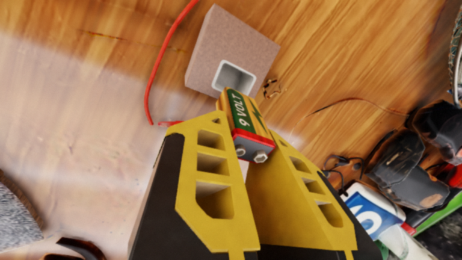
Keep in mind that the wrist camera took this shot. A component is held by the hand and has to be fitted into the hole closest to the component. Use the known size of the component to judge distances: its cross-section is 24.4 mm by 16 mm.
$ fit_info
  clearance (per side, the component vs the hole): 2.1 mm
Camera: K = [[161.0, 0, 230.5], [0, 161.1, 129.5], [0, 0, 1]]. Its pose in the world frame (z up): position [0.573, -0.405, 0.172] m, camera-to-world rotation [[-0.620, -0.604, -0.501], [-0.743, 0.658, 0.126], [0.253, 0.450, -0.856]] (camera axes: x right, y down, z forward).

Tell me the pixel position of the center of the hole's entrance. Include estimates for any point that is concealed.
(234, 81)

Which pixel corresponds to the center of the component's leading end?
(235, 101)

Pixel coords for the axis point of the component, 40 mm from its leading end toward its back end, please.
(247, 143)

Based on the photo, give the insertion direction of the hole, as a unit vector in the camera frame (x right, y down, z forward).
[-0.25, -0.45, 0.86]

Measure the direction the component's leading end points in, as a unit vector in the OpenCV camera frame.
[-0.13, -0.65, 0.75]

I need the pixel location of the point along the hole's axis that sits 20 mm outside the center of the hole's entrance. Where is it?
(242, 87)

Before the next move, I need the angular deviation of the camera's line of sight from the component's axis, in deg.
32.6 degrees

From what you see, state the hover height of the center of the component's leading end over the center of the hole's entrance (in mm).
24.4 mm

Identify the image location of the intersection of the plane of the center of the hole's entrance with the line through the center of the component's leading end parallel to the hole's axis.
(227, 93)

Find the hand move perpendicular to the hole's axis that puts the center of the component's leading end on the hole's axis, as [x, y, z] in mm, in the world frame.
[2.8, -10.3, 0.0]

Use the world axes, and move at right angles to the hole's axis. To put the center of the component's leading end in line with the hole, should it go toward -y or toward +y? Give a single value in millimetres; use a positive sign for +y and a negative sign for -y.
-10.3

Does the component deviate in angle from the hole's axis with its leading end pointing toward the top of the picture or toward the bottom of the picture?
up

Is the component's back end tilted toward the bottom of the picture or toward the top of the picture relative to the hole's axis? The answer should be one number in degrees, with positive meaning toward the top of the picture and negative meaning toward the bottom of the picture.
-13.4

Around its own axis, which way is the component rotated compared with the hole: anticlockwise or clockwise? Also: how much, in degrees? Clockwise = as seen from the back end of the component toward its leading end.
clockwise, 1.3 degrees

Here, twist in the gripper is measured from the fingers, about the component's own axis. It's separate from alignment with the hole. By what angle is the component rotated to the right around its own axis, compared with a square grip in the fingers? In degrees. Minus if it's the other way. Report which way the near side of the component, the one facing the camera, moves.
1.6

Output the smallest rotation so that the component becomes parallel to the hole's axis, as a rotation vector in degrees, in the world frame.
[14, 6, 0]

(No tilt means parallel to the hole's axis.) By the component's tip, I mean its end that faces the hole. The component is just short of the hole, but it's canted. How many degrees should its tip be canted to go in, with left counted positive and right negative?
+6.9°

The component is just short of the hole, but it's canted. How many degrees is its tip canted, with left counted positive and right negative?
-6.9°

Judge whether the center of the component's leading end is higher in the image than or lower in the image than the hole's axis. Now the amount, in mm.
lower, 8.7 mm
